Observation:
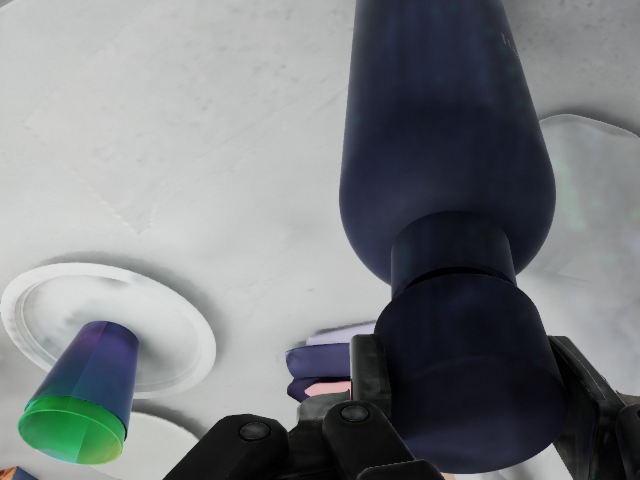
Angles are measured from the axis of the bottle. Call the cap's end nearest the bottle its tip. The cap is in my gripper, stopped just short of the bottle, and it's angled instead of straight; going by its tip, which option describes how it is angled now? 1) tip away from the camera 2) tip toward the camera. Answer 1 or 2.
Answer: 1

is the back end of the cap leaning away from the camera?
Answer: no

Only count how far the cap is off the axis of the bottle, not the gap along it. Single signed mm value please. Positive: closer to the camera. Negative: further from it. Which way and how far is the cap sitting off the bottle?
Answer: 11

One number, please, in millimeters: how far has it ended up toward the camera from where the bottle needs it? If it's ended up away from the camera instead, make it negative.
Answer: +11 mm

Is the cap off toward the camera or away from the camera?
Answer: toward the camera

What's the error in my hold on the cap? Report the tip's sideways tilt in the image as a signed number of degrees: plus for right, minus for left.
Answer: -4°
